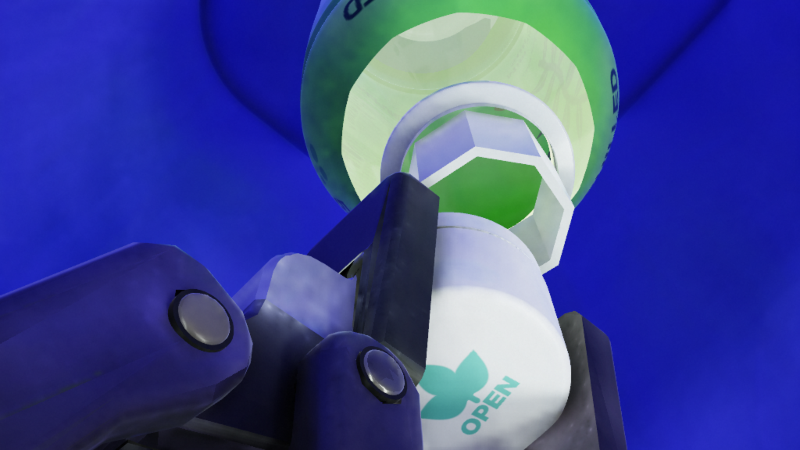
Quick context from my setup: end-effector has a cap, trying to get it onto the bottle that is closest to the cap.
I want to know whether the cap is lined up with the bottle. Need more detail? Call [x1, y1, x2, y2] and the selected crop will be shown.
[240, 10, 660, 430]
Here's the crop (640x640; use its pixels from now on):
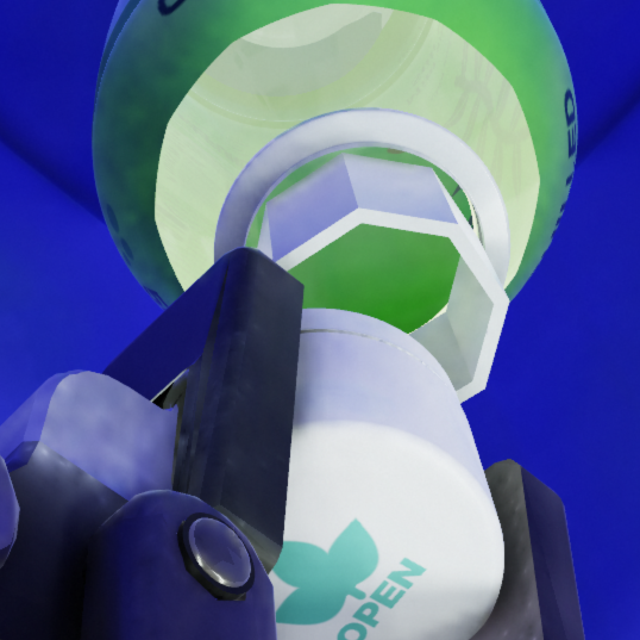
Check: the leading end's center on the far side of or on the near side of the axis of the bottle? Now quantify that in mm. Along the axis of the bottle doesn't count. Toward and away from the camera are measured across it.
far side, 9 mm
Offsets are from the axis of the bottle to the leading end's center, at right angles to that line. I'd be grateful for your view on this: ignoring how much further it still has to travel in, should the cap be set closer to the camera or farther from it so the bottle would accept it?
closer
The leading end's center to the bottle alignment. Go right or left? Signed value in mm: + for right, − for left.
9
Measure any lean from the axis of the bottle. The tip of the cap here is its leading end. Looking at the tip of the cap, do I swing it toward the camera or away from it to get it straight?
Away
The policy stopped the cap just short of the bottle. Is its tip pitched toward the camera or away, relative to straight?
Its tip is pitched toward the camera.
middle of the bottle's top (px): [382, 327]
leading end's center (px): [309, 445]
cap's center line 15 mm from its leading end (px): [322, 538]
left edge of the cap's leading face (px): [158, 475]
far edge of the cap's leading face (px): [336, 568]
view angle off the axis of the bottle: 25 deg
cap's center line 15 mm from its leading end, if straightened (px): [321, 531]
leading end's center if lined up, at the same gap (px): [387, 347]
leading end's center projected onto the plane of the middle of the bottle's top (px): [306, 423]
